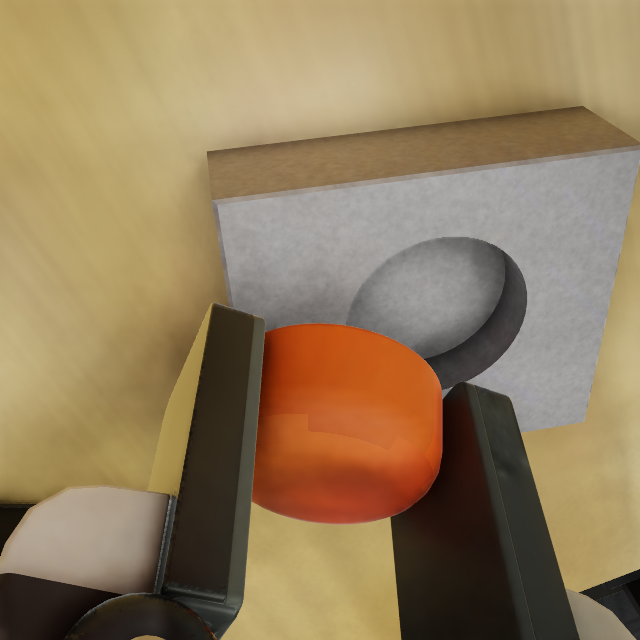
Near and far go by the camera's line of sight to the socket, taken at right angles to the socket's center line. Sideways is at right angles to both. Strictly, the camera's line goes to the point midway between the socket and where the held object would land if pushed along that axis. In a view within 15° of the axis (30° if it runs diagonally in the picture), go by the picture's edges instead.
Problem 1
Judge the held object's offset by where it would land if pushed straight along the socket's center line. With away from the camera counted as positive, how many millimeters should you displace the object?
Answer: 11.6 mm

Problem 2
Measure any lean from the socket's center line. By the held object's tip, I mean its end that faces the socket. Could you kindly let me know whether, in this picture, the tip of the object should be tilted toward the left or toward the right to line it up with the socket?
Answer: The tip should be tilted toward the left.

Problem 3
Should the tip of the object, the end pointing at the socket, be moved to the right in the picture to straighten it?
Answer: No

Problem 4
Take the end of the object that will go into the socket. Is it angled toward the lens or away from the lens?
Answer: Toward the lens

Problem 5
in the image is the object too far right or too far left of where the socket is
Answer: too far left

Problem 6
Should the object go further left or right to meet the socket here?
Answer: right

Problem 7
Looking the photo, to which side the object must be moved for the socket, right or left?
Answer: Right
